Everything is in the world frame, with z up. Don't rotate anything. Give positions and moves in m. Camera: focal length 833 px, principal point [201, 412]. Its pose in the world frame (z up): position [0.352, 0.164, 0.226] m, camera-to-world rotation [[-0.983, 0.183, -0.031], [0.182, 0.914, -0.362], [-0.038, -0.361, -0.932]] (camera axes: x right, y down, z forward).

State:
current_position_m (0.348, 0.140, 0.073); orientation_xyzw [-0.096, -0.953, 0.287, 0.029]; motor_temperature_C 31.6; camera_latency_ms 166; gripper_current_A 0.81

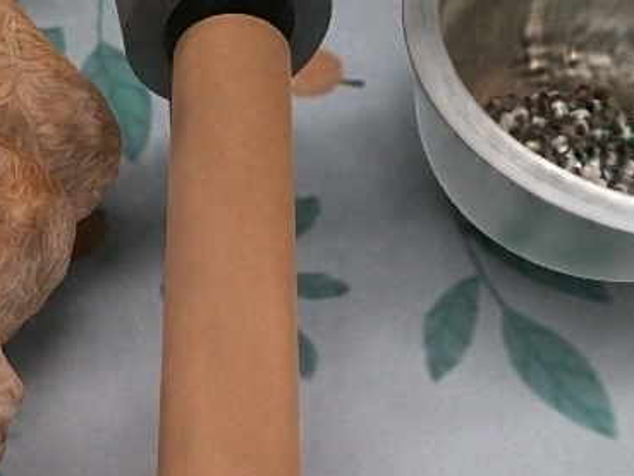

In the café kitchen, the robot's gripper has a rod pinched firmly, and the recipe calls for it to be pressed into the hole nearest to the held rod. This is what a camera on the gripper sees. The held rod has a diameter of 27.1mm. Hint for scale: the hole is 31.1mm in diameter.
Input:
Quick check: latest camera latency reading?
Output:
166 ms

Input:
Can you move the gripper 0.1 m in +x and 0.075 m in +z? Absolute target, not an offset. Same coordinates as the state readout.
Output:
(0.448, 0.140, 0.148)
